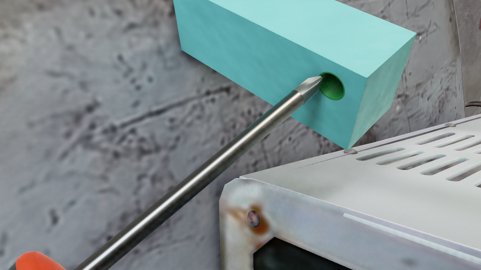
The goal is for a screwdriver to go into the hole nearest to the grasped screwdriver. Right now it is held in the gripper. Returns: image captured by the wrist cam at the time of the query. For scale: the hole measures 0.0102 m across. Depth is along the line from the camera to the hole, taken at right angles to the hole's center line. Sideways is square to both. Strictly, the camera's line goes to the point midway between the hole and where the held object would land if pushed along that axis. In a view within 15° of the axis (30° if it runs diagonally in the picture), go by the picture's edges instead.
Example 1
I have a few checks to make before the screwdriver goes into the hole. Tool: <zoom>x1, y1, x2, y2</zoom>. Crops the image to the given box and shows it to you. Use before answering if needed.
<zoom>280, 30, 380, 130</zoom>
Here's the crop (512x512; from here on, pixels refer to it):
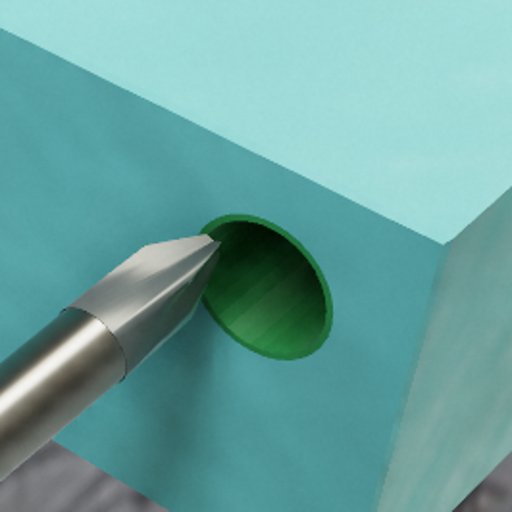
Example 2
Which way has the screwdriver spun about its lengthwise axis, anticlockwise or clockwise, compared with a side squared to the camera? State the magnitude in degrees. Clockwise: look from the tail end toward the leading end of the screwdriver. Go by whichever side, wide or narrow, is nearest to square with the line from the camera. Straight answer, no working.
31.1° anticlockwise
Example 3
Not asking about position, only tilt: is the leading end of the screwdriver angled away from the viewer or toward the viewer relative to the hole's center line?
Toward
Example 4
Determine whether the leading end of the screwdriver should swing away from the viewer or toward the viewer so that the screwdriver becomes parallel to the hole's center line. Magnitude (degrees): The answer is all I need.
7.6° away
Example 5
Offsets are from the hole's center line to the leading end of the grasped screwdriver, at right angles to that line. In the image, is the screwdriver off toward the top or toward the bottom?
Top
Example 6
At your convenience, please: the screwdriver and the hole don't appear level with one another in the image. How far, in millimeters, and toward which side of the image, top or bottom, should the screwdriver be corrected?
Toward the bottom, 4.2 mm
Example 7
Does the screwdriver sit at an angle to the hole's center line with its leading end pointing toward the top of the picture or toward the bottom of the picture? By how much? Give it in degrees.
0.3° up
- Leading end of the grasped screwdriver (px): (213, 245)
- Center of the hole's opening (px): (260, 288)
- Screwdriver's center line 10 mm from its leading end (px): (112, 328)
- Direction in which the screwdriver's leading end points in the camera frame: [0.73, -0.59, 0.35]
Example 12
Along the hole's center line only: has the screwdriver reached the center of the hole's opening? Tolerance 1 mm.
Yes
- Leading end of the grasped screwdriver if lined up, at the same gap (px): (254, 293)
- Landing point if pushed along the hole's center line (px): (219, 240)
